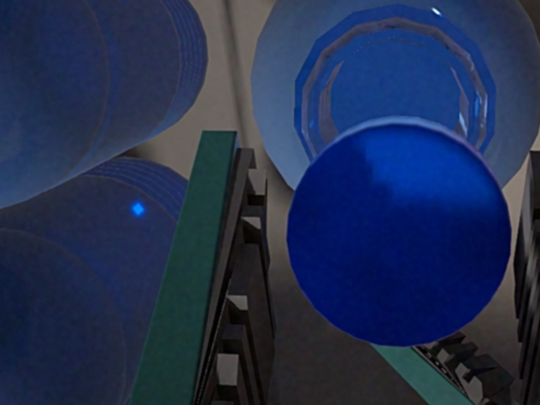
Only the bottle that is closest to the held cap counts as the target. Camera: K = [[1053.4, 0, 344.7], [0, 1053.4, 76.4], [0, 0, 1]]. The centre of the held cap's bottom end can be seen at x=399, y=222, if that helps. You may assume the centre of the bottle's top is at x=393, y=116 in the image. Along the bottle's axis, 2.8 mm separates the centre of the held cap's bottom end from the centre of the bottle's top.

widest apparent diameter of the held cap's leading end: 214 px
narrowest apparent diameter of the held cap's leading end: 210 px
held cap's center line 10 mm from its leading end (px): x=398, y=232
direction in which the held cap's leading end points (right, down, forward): [0.06, 0.01, 1.00]
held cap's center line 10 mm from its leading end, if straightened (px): x=398, y=238
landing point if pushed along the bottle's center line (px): x=399, y=218

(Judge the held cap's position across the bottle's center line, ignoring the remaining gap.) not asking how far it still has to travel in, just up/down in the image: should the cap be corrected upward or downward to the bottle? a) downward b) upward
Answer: b

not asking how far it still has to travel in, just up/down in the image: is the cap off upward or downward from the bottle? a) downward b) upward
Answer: a

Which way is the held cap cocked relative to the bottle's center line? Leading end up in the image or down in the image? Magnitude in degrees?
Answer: down, 3.8 deg

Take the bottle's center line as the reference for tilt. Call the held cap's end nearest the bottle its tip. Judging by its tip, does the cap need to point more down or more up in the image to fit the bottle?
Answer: up
